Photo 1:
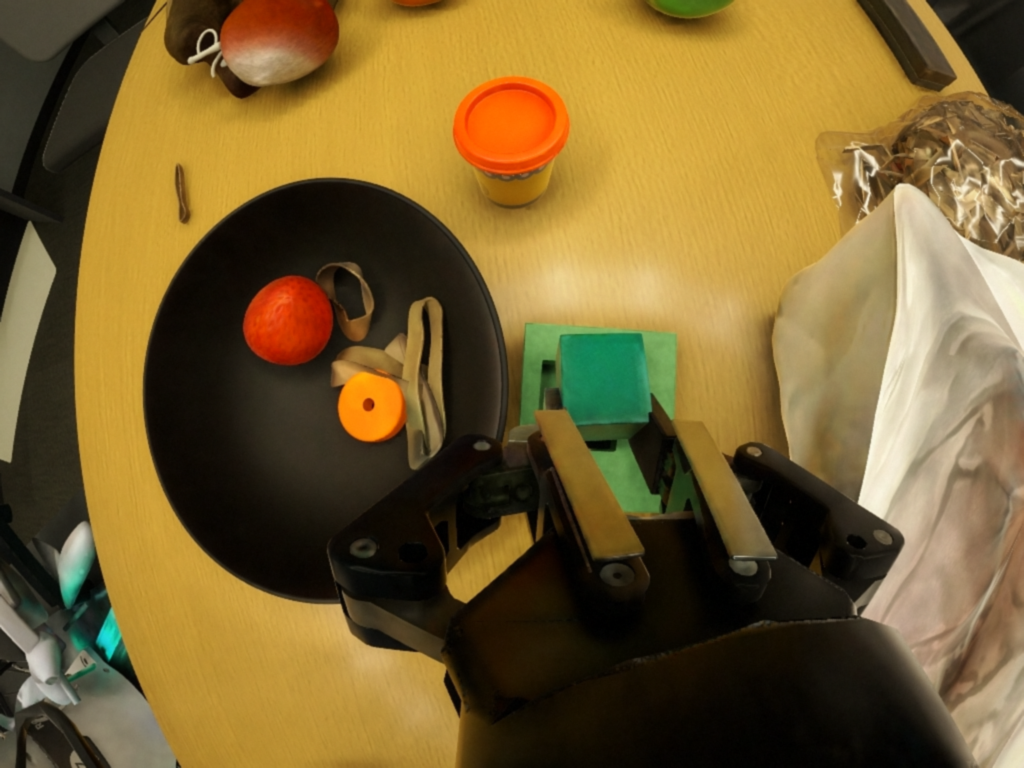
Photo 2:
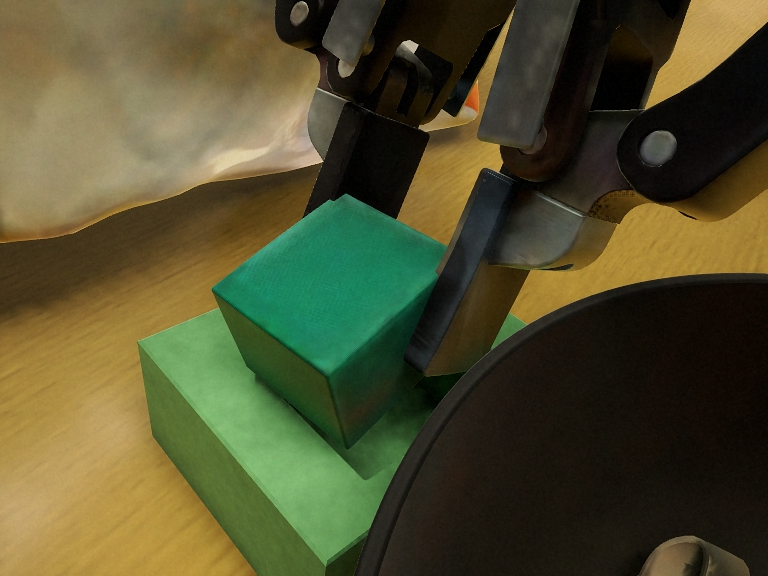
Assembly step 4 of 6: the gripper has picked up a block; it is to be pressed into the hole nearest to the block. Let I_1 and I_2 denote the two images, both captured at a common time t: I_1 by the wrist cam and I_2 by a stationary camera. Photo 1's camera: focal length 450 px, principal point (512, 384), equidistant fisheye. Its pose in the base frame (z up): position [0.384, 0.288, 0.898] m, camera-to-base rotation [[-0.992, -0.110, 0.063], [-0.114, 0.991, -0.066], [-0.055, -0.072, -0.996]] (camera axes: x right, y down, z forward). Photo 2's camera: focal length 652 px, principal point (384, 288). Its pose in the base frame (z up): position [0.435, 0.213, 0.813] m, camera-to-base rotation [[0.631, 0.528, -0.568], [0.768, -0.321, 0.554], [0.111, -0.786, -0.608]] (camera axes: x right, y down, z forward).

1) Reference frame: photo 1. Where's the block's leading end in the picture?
(594, 398)
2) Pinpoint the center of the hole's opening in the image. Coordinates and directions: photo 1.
(579, 406)
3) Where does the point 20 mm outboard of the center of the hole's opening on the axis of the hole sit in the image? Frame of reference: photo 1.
(584, 404)
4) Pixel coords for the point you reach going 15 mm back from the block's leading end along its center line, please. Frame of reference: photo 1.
(600, 386)
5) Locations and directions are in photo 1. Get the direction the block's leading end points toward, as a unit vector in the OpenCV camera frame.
[0.03, 0.34, 0.94]
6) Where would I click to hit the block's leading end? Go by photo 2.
(355, 351)
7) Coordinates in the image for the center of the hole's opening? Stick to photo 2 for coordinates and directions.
(379, 384)
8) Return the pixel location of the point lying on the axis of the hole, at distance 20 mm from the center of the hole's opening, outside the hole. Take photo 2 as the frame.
(390, 312)
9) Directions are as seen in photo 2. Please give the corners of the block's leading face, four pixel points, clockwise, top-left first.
(244, 366), (359, 271), (465, 336), (349, 453)
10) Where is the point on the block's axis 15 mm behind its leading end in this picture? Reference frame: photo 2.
(344, 304)
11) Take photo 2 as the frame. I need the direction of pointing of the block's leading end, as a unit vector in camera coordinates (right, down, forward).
[0.10, 0.67, 0.74]
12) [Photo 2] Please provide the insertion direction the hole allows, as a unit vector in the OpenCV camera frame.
[-0.11, 0.79, 0.61]
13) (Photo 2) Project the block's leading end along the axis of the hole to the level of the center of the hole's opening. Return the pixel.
(352, 375)
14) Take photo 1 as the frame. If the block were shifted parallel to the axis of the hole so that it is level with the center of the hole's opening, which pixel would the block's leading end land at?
(592, 399)
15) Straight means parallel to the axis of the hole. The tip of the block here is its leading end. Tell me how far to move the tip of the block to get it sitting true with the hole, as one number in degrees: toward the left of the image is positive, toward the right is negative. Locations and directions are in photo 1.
-2°
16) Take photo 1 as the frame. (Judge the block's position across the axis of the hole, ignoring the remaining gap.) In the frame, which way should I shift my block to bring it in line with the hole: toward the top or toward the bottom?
bottom
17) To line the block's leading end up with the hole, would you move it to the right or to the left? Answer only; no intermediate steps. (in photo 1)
left
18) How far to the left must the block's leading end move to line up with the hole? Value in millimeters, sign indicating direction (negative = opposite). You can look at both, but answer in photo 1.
6
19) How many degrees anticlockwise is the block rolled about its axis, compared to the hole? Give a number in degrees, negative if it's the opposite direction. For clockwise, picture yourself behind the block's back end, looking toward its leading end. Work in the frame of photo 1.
5
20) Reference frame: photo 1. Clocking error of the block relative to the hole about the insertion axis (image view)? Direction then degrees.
CCW 5 deg
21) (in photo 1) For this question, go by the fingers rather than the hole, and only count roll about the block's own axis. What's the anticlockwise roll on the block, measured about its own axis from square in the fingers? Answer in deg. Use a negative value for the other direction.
3
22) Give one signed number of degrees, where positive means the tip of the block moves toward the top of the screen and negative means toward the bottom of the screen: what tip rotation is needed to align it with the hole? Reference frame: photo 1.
16
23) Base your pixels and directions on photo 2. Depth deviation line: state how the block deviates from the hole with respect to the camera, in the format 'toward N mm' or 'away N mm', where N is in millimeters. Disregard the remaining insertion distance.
away 2 mm
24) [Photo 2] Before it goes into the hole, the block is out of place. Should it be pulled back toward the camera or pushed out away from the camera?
Pulled back
